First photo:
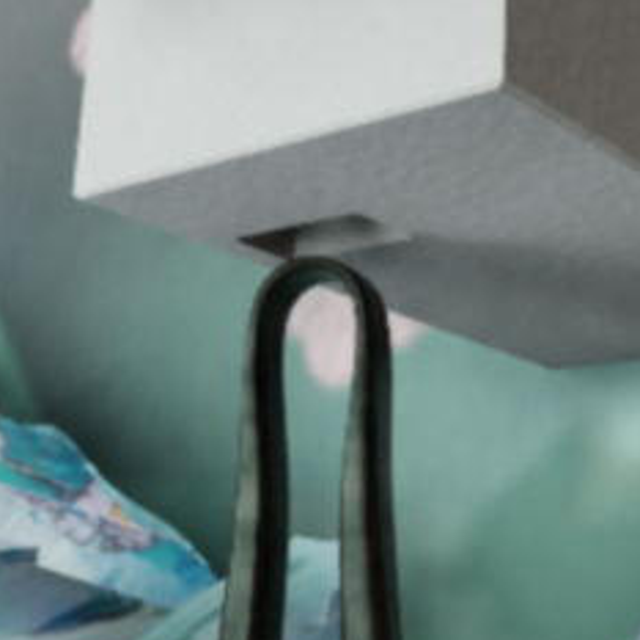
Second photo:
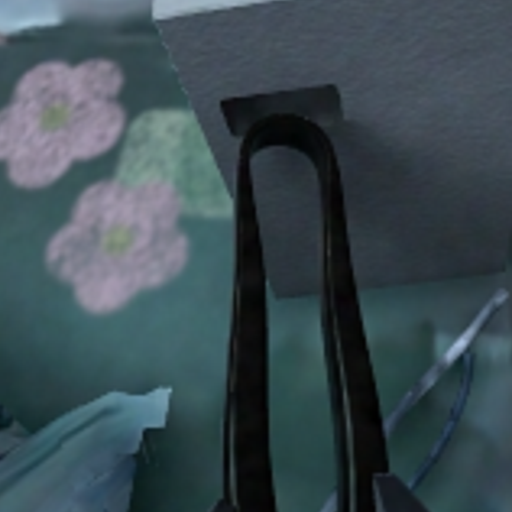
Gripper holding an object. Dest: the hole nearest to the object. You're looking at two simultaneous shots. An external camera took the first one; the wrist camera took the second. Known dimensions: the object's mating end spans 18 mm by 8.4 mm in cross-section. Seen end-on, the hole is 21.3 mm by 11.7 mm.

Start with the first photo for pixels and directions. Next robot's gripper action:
Twist the object 18 degrees anticlockwise, as seen from its rear end. Then guide it straight in.

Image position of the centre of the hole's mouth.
(322, 238)

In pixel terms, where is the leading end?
(320, 261)

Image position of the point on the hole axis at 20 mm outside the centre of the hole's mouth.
(313, 392)

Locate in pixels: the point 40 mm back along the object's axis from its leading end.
(312, 581)

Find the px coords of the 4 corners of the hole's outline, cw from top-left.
(231, 239), (357, 212), (416, 237), (291, 261)

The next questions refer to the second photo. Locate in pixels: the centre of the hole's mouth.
(282, 111)

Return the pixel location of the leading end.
(282, 125)

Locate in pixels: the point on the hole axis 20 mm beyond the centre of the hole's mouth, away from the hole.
(287, 207)

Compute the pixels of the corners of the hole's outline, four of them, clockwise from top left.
(217, 100), (338, 83), (345, 123), (232, 138)

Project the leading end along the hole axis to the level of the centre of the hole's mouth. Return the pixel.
(281, 112)

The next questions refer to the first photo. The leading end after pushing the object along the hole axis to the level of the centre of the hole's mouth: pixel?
(321, 238)

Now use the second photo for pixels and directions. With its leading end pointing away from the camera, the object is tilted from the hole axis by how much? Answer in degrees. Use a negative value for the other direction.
-3

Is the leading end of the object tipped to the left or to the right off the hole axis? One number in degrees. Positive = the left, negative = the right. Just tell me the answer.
1
